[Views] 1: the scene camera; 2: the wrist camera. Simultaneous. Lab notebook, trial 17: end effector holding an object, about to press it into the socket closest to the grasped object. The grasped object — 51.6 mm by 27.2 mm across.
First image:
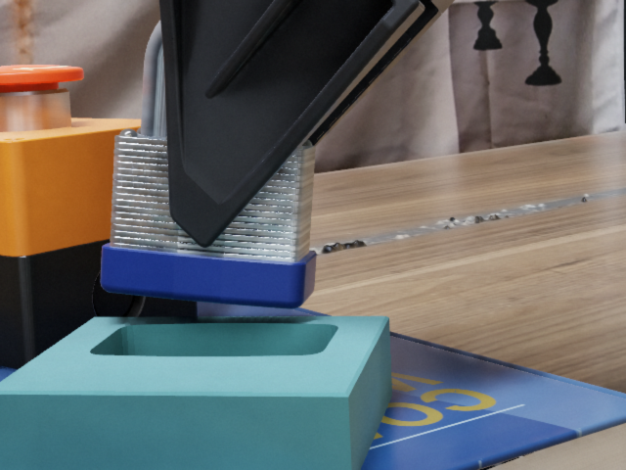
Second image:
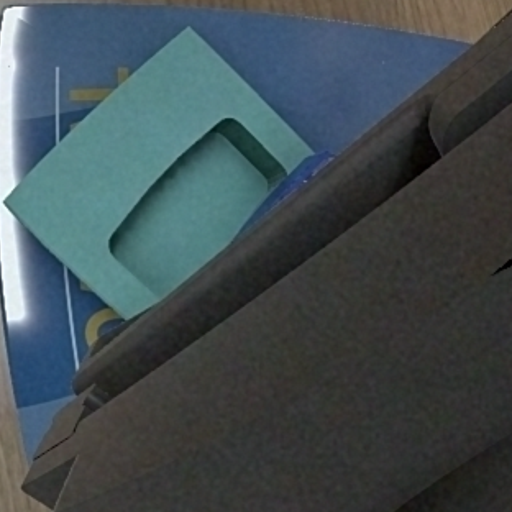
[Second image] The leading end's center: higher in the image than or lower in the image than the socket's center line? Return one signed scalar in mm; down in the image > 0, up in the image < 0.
16.1

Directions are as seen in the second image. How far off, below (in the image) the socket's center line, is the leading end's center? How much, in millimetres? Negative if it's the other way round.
16.1

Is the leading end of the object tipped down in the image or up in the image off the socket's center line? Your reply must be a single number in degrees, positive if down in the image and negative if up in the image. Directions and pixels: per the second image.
-6

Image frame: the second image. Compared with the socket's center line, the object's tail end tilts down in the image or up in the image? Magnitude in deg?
6° down

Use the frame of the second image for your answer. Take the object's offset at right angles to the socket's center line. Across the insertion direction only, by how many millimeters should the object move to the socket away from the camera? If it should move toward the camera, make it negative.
-19.3 mm

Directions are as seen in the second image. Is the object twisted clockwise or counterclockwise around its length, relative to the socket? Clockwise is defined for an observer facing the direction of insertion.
counterclockwise

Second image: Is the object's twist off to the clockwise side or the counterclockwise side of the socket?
counterclockwise

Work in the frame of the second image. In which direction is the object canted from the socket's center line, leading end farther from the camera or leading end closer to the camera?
farther

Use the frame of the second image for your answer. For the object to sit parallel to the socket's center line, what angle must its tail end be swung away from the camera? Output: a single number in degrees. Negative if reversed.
3

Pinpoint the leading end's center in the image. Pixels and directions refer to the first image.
(208,294)

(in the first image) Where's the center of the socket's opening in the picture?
(216,339)

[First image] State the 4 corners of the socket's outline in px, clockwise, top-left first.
(81,356), (125,323), (342,322), (319,356)

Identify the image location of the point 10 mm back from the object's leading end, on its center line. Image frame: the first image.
(210,255)

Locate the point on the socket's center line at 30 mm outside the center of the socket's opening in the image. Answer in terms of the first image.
(208,213)

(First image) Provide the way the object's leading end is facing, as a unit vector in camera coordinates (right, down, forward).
[-0.06, 0.99, 0.13]

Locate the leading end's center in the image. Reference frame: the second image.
(284,243)

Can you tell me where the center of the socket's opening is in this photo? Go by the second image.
(203,208)

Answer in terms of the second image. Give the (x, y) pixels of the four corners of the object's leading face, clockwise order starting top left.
(306,148), (364,208), (262,339), (194,282)

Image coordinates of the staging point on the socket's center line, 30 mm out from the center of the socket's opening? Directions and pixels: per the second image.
(237,191)

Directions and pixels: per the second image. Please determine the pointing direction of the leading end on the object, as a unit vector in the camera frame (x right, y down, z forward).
[-0.39, 0.01, 0.92]

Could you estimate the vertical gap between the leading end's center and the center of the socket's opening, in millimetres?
5.4

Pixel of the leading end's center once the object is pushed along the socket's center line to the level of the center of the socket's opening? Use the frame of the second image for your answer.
(277,244)

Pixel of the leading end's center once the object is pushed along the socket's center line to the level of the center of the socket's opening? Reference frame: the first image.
(210,315)

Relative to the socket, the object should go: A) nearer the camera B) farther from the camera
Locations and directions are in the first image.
A

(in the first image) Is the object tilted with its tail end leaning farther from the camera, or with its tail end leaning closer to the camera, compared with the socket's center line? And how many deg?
2° farther

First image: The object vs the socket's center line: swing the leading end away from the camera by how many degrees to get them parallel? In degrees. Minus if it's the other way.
2
